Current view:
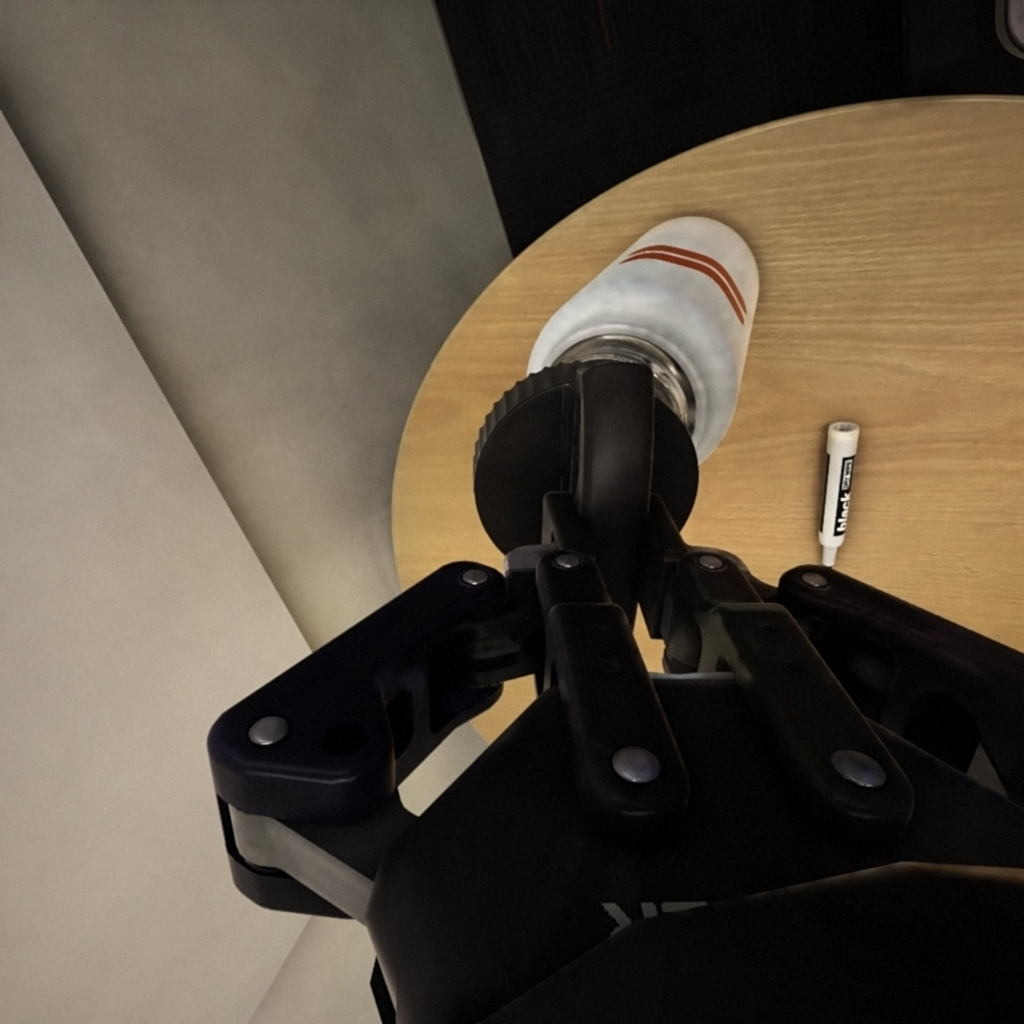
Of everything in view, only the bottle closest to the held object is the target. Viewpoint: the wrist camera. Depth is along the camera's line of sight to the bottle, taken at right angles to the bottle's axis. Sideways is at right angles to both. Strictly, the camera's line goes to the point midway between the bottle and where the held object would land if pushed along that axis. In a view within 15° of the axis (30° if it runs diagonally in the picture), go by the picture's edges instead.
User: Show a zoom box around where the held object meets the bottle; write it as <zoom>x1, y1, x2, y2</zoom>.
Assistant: <zoom>420, 280, 800, 660</zoom>
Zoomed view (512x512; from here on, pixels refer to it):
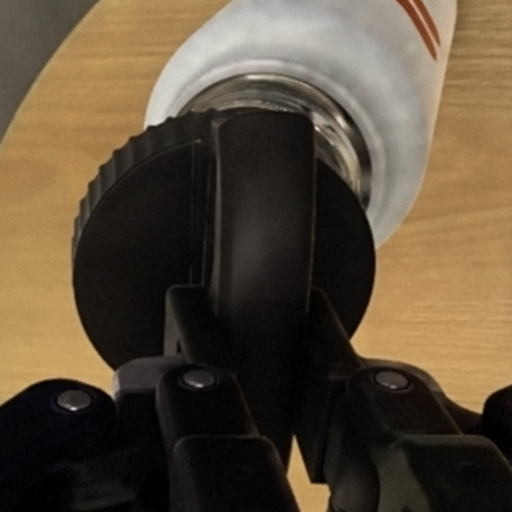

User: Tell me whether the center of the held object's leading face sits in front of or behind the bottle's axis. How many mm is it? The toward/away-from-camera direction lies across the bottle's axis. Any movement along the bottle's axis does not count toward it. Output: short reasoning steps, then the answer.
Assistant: Leading end at (213, 247), bottle at (250, 198)
Gap along the axis ≈ 42.6 mm
Pushed straight on, it lands at (253, 180)
Its miss has a component of 17.0 px toward the viewer
Scale that way ≈ 3.22 px/mm
Offset = 17.0 / 3.22 = 5.3 mm
So: in front, 5.3 mm

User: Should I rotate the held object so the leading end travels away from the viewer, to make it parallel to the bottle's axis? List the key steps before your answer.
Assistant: Leading end at (213, 247)
50 mm back along its center line: (245, 346)
If it were straight, that would be at (147, 358)
The difference has a component of 47.8 px toward the viewer
At about 4.08 px/mm, that's 47.8 / 4.08 = 11.7 mm
Its tail end leans asin(11.7 / 50) = 14° that way, so its leading end points away from the viewer
So: no
